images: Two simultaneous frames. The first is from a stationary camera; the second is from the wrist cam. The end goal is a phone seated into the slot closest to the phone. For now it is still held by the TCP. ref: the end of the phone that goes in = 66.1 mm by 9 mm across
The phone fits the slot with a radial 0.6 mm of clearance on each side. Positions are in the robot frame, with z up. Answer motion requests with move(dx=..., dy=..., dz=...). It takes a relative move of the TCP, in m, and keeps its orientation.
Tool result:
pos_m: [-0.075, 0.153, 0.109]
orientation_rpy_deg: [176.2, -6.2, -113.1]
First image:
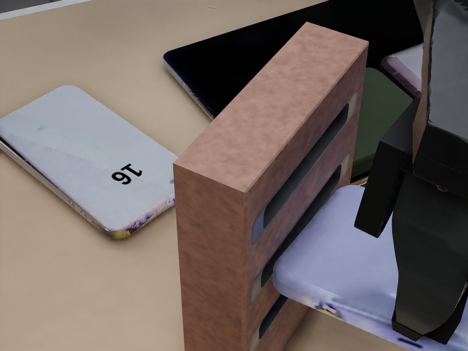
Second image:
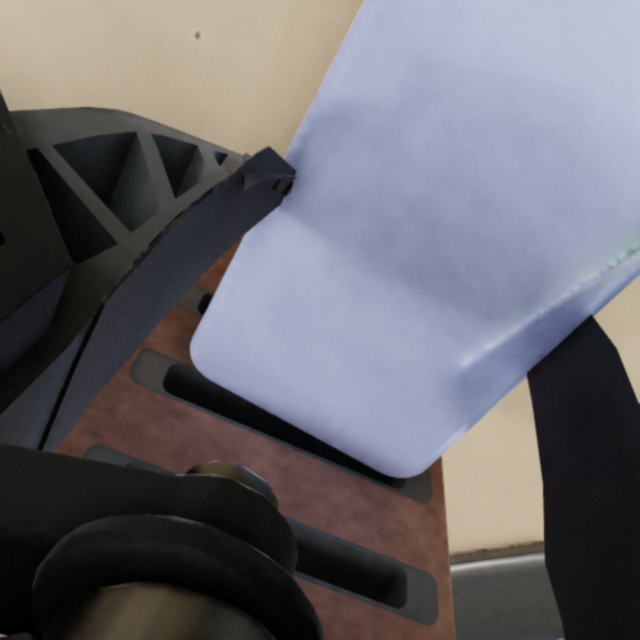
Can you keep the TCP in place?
move(dx=0.000, dy=0.000, dz=0.000)
